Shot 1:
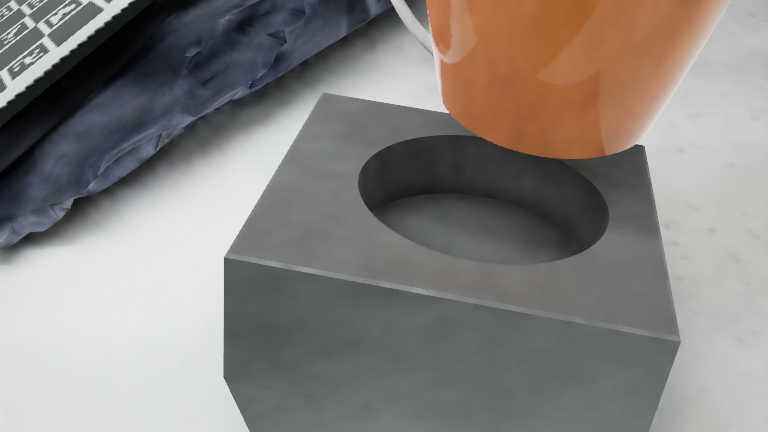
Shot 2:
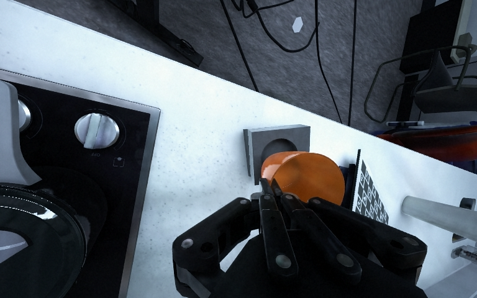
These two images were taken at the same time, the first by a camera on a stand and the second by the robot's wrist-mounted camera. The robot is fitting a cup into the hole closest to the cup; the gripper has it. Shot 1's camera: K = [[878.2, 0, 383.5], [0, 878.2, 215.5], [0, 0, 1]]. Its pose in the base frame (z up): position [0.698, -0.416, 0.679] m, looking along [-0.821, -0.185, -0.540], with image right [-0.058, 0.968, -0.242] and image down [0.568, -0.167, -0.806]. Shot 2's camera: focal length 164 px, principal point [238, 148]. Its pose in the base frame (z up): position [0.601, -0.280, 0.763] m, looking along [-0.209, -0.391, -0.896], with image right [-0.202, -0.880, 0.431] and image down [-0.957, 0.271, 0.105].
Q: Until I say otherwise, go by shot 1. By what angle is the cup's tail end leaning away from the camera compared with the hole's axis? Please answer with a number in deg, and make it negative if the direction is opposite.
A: -5
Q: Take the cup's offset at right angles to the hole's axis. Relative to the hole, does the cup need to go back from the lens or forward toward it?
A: Forward toward the lens, 11.7 mm.
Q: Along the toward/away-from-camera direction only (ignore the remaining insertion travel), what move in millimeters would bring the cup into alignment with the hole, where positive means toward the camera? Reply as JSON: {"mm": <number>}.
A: {"mm": 11.7}
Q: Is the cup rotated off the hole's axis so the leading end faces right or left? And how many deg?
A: 0°
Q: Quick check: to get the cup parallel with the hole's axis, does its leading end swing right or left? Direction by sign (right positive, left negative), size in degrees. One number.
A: 0
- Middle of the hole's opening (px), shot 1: [483, 192]
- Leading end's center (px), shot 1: [543, 103]
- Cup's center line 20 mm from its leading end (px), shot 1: [560, 24]
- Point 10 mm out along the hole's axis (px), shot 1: [490, 154]
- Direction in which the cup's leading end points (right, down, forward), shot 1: [-0.08, 0.80, 0.60]
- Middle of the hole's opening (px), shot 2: [279, 157]
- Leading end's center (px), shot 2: [277, 169]
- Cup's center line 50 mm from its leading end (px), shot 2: [293, 182]
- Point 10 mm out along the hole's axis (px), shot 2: [282, 159]
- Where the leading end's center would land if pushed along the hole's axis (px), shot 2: [273, 165]
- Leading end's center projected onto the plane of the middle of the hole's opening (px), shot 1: [528, 177]
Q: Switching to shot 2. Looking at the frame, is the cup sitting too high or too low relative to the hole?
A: Too low
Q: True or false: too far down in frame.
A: True
